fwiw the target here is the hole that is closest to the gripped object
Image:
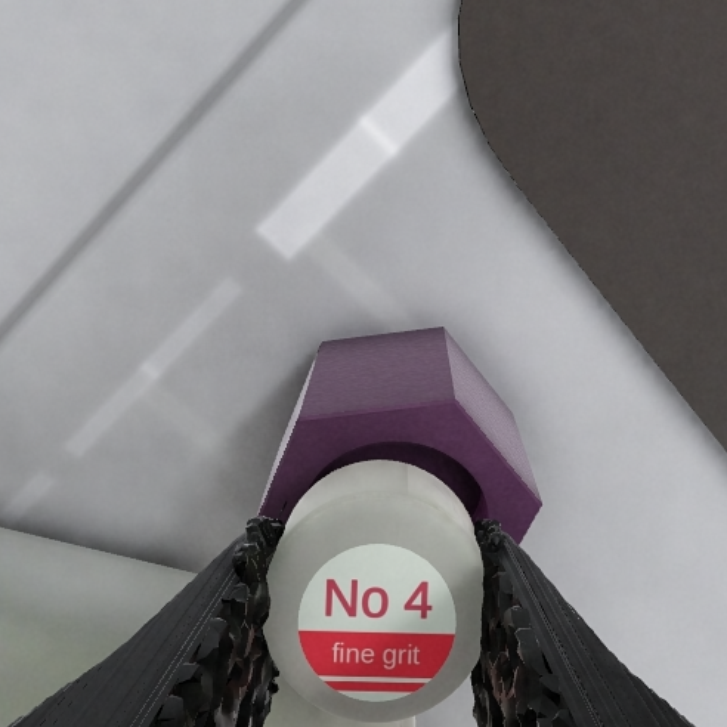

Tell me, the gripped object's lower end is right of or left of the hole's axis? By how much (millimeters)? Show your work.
Leading end at (379,558), hole at (394,523)
Gap along the axis ≈ 12.1 mm
Pushed straight in, it lands at (382,509)
Its miss has a component of 13.2 px left
Scale that way ≈ 5.85 px/mm
Offset = 13.2 / 5.85 = 2.3 mm
So: left, 2.3 mm

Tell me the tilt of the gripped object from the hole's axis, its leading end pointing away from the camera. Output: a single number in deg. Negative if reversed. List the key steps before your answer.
If it were straight, the gripped object would be seen about 40° from end-on
It's seen about 21° from end-on
Its rear end leans 40 - 21 = 19° closer to the camera, so its leading end points farther from the camera
So: +19

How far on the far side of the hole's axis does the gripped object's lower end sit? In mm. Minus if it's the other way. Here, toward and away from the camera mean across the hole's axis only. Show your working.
Leading end at (379,558), hole at (394,523)
Gap along the axis ≈ 12.1 mm
Pushed straight in, it lands at (382,509)
Its miss has a component of 13.6 px closer to the camera
Scale that way ≈ 4.9 px/mm
Offset = 13.6 / 4.9 = 2.8 mm
So: -2.8
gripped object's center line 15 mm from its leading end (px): (377,601)
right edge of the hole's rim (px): (488,526)
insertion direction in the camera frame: [-0.01, -0.34, 0.94]
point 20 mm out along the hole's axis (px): (393,612)
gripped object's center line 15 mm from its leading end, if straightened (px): (375,636)
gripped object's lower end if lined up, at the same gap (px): (393,573)
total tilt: 19°
